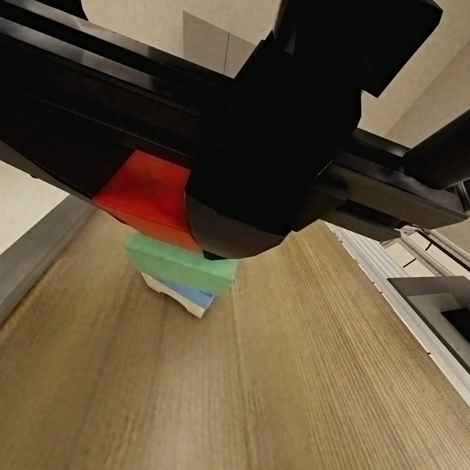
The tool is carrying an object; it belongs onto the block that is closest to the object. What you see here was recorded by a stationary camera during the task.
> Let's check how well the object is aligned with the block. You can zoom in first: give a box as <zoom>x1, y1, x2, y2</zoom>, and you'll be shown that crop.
<zoom>50, 100, 270, 320</zoom>
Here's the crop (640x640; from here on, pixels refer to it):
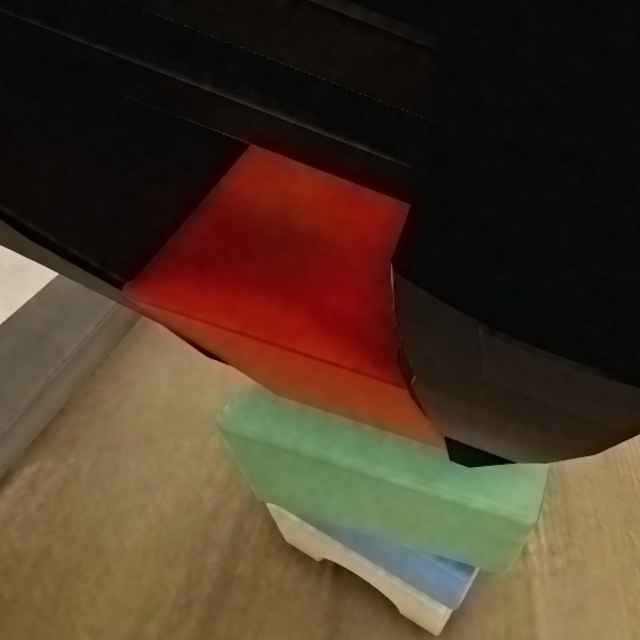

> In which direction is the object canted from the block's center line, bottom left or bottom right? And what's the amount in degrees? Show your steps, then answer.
Bottom at (401, 347)
20 mm back along its center line: (369, 276)
If it were straight, that would be at (401, 237)
The difference has a component of 29.6 px left
At about 8.41 px/mm, that's 29.6 / 8.41 = 3.5 mm
Its back end leans asin(3.5 / 20) = 10° that way, so its bottom points right
Final answer: 10° right

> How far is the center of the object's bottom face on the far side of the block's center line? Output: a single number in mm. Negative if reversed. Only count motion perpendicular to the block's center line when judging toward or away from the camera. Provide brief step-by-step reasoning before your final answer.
Bottom at (401, 347), block at (412, 410)
Gap along the axis ≈ 14.8 mm
Pushed straight on, it lands at (401, 402)
Its miss has a component of 7.7 px to the far side
Scale that way ≈ 4.0 px/mm
Offset = 7.7 / 4.0 = 1.9 mm
Final answer: 1.9

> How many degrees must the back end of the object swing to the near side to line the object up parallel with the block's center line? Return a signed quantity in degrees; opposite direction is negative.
-21

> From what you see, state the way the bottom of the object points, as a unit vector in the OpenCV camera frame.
[-0.13, 0.32, 0.94]
